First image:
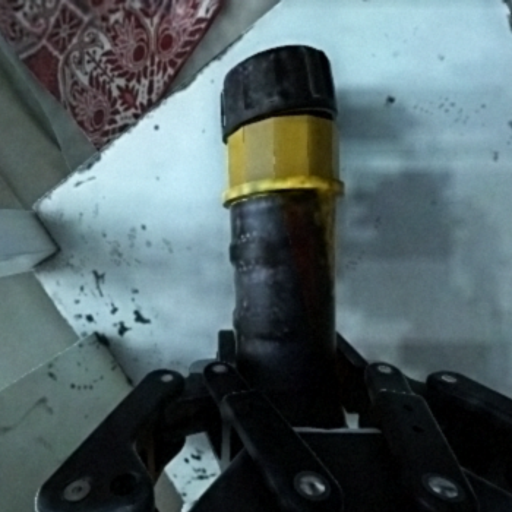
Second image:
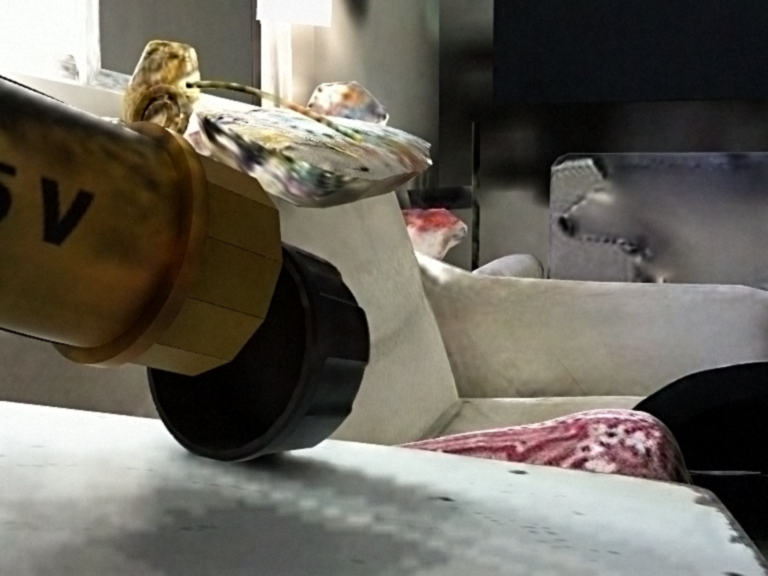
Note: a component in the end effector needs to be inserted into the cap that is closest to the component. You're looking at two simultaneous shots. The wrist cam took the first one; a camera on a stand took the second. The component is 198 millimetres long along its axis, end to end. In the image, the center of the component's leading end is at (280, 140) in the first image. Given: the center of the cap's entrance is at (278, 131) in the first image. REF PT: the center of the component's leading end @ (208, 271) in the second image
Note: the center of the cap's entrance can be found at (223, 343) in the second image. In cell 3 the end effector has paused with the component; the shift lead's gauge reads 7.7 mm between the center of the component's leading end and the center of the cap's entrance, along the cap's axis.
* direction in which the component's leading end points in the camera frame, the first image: [-0.04, -1.00, -0.07]
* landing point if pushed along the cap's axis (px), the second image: (232, 277)
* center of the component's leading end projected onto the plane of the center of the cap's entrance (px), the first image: (278, 121)
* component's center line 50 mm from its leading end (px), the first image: (282, 258)

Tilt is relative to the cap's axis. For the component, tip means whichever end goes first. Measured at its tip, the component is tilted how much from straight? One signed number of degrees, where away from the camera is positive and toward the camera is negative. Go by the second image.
-5.5°
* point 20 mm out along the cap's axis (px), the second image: (156, 334)

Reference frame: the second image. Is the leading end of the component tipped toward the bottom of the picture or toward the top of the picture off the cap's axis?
down

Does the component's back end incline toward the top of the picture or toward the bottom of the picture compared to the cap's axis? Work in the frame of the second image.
up
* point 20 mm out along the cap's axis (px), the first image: (283, 176)

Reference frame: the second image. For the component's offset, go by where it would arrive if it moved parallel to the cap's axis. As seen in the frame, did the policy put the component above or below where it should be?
Above

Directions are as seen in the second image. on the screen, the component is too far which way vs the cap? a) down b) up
b
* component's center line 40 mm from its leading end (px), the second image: (47, 220)
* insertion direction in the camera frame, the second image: [0.57, 0.14, 0.81]

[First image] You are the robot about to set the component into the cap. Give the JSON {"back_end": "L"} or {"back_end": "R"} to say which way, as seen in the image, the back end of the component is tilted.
{"back_end": "L"}

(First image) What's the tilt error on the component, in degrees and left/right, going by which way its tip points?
5.0° right

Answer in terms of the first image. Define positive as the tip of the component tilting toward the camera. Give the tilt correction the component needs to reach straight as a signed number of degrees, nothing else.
5.3

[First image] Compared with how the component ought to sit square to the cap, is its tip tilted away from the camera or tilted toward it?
Away from the camera
